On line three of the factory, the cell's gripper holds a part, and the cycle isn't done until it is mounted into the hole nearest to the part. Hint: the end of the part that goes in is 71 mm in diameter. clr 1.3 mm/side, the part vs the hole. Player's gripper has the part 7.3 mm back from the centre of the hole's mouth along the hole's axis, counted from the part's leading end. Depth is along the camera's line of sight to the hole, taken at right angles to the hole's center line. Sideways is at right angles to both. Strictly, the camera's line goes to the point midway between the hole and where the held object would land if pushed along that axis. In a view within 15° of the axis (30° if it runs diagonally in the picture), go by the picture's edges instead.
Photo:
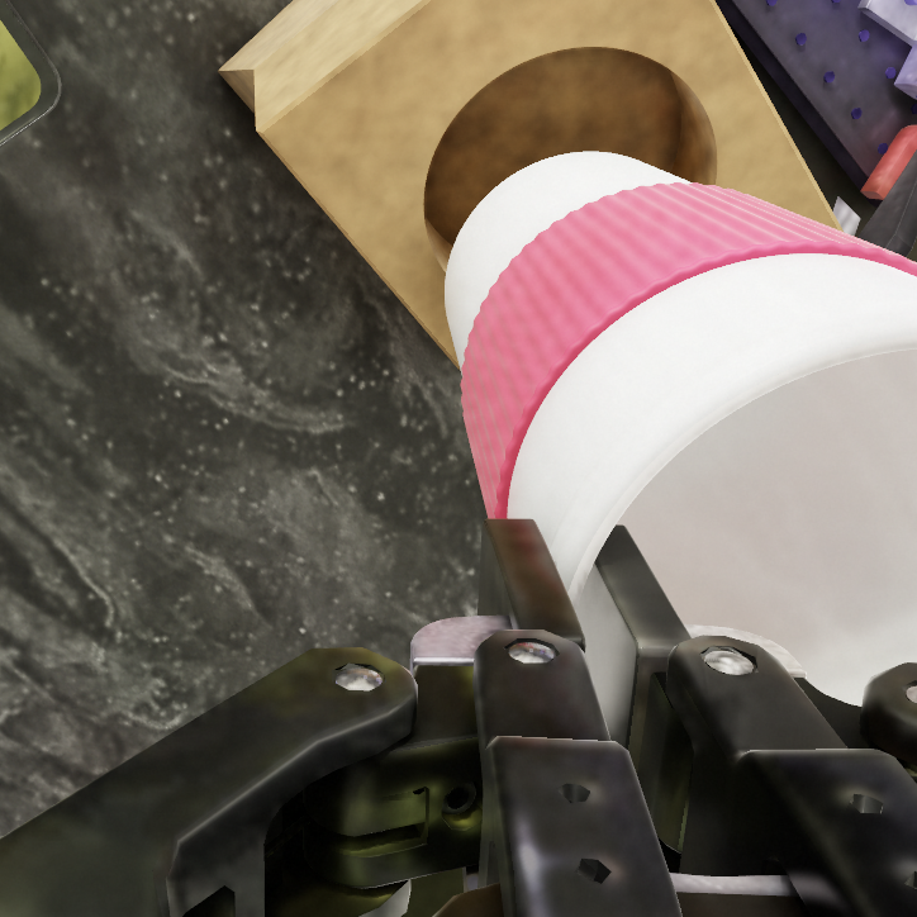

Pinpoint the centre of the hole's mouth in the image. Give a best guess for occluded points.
[569, 193]
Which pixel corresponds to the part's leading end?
[573, 282]
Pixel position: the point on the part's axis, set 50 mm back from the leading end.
[631, 349]
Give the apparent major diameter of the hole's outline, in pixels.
307 px
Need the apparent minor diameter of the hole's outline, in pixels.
258 px
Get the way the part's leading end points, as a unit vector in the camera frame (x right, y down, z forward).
[-0.03, -0.41, 0.91]
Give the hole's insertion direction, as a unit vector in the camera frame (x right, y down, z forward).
[-0.03, -0.58, 0.81]
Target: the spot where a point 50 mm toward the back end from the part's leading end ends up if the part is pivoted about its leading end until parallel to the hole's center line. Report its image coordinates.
[626, 390]
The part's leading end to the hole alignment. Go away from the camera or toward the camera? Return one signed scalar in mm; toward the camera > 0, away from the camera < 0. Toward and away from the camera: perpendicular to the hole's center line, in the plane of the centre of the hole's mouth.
19.5
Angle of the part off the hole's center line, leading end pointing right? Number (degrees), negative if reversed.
-6
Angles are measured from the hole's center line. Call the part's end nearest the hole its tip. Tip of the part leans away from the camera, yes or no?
Yes
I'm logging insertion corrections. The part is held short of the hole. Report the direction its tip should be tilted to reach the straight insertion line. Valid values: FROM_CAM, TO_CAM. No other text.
TO_CAM
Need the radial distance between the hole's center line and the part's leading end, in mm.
21.4 mm
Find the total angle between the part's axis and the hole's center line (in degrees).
11°
